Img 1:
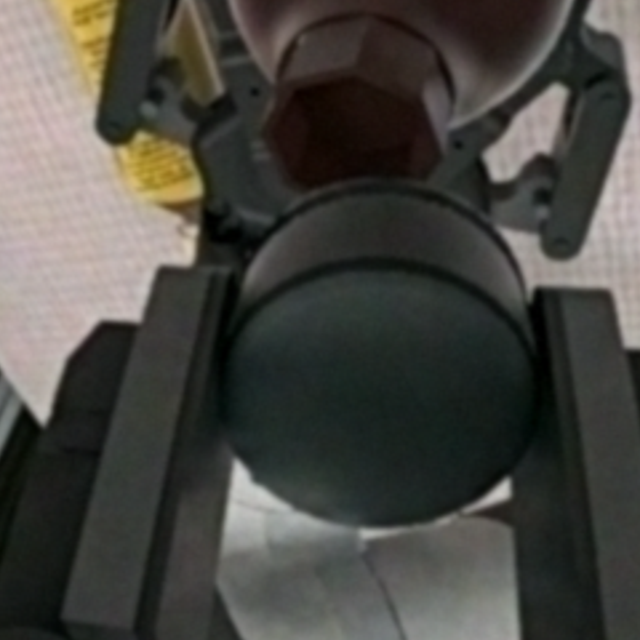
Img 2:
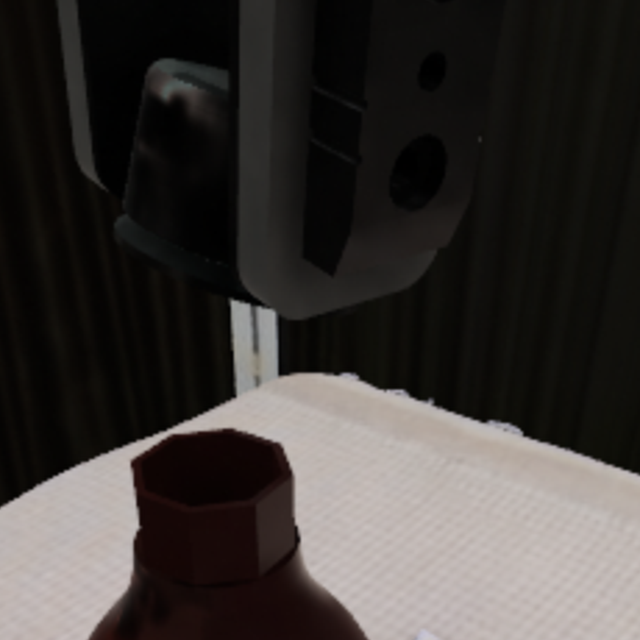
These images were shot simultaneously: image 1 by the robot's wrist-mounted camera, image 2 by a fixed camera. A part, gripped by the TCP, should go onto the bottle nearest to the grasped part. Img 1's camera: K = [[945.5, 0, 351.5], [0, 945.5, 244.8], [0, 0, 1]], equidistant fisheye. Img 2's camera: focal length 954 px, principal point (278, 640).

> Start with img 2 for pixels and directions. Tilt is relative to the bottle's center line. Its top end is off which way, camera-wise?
Away from the camera.
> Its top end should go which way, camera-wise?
Toward the camera.
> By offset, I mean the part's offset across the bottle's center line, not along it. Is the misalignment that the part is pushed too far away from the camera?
No
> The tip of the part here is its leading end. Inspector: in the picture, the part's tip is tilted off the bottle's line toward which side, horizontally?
Left
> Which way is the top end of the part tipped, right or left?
It's tipped right.
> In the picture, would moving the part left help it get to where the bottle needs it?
Yes
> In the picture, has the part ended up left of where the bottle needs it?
No
